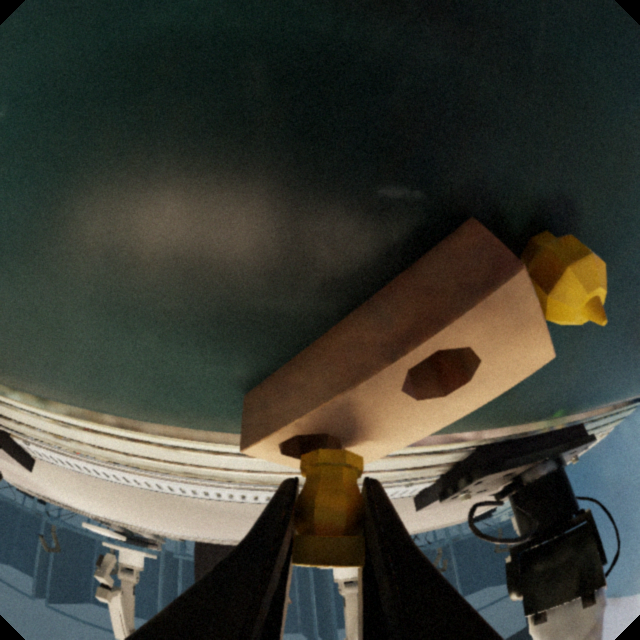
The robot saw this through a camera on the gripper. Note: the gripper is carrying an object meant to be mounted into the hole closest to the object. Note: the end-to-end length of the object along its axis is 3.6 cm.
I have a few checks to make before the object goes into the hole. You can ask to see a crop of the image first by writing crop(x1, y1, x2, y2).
crop(210, 390, 430, 610)
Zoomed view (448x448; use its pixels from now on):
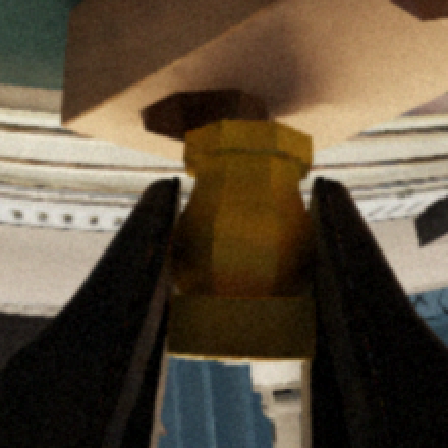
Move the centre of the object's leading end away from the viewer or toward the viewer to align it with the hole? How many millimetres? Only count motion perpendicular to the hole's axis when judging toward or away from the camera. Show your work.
Leading end at [248, 143], hole at [206, 117]
Gap along the axis ≈ 6.8 mm
Pushed straight in, it lands at [244, 107]
Its miss has a component of 7.6 px toward the viewer
Scale that way ≈ 2.33 px/mm
Offset = 7.6 / 2.33 = 3.3 mm
Answer: 3.3 mm away
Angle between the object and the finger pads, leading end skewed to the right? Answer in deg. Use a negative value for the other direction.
0
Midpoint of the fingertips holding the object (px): [245, 211]
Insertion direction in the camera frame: [-0.08, -0.67, 0.74]
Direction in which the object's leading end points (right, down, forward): [0.05, -0.67, 0.74]
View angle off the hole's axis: 66°
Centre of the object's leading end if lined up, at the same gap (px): [208, 153]
